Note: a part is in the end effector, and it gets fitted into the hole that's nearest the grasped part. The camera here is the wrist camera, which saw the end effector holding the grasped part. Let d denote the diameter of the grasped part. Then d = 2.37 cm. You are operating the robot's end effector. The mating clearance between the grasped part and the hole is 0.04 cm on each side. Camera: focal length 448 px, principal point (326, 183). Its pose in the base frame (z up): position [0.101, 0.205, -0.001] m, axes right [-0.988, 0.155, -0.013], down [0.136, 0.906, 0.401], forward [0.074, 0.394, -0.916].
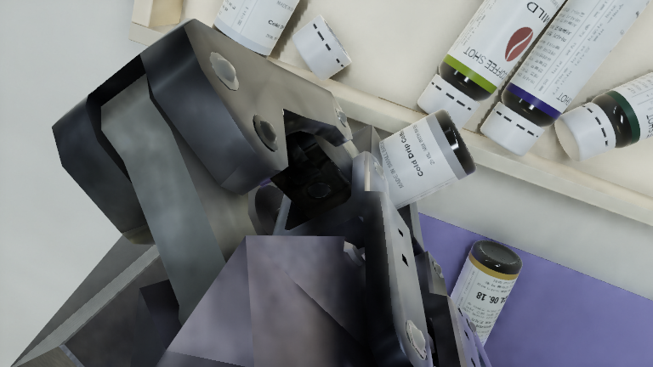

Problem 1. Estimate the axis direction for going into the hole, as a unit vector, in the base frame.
[0.87, 0.44, -0.23]
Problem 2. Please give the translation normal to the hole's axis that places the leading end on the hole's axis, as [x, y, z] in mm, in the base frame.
[2.0, -5.3, -2.6]
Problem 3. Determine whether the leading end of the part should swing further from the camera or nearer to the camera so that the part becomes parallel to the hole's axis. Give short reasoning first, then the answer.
If it were straight, the part would be seen about 56° from end-on
It's seen about 65° from end-on
Its back end leans 65 - 56 = 9° further from the camera, so its leading end points nearer to the camera
Final answer: Further
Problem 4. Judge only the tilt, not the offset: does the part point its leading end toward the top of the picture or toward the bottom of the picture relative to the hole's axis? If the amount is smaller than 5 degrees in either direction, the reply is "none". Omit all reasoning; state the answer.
none
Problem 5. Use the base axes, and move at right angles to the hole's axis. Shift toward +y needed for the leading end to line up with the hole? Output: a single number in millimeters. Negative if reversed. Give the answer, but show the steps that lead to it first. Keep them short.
Move toward the bottom of the picture ≈ -6.2 mm, along [-0.33, 0.86, 0.38]
Move further from the camera ≈ 0.3 mm, along [-0.36, 0.25, -0.90]
y: -6.2 × 0.86 + 0.3 × 0.25 = -5.3 mm
Final answer: -5.3
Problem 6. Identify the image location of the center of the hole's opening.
(278, 214)
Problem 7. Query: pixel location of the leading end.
(287, 227)
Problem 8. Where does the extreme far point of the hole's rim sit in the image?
(293, 207)
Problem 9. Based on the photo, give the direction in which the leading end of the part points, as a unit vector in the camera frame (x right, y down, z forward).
[-0.84, 0.45, 0.31]
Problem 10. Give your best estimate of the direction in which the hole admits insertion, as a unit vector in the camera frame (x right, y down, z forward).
[-0.79, 0.42, 0.45]
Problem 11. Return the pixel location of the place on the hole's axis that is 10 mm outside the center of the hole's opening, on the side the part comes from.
(298, 203)
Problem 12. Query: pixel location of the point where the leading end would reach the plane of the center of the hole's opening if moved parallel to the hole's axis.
(285, 229)
